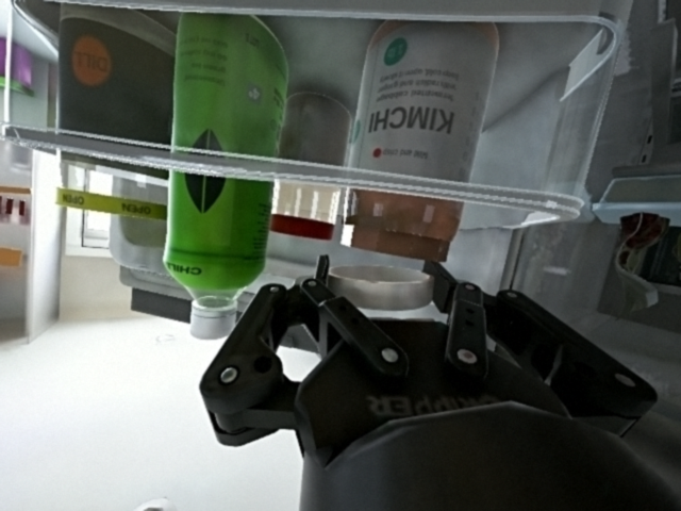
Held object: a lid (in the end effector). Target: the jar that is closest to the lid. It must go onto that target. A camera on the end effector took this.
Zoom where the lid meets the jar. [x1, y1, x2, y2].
[270, 130, 470, 330]
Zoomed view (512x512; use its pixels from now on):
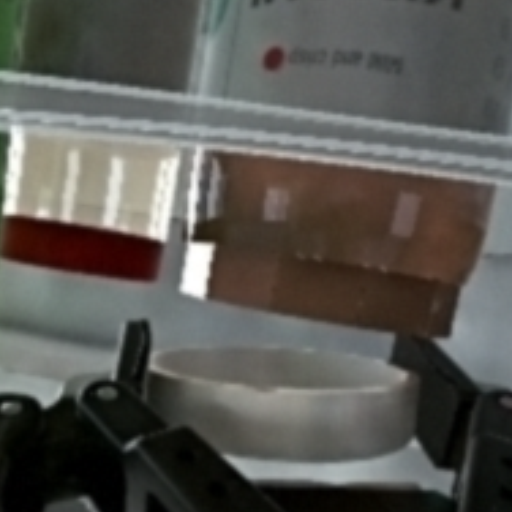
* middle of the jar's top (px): [308, 312]
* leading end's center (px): [274, 363]
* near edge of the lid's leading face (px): [266, 390]
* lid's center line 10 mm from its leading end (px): [272, 399]
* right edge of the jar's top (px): [445, 335]
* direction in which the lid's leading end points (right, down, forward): [0.03, -1.00, -0.09]
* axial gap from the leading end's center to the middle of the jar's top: 16 mm
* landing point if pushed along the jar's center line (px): [284, 306]
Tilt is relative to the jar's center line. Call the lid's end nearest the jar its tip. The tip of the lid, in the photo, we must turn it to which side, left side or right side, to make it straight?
right
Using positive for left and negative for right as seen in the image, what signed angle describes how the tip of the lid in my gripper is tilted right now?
7°
